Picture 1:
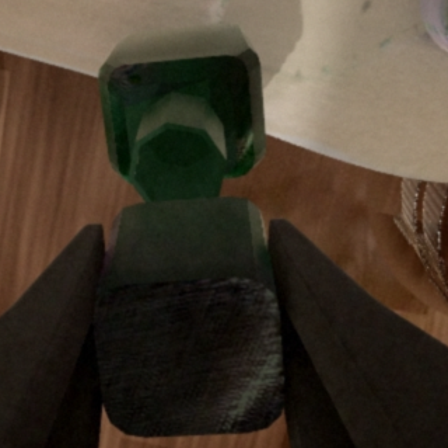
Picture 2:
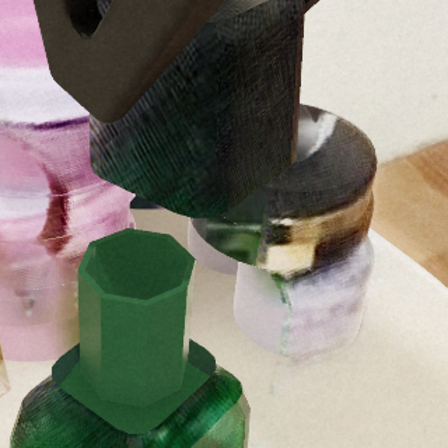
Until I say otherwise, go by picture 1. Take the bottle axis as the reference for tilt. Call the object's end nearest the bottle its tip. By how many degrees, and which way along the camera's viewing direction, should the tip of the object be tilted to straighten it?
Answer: 4° toward the camera
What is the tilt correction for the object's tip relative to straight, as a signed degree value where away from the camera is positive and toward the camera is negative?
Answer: -4°
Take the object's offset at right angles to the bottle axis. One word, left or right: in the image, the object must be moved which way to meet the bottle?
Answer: left
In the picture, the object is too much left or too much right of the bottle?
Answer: Too much right
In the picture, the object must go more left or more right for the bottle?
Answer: More left
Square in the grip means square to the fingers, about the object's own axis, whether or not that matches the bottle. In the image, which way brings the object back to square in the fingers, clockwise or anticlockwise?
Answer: clockwise
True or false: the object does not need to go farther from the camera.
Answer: True
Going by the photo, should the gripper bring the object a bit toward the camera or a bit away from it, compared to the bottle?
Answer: A bit toward the camera, 10 mm.
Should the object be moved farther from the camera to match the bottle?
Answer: No
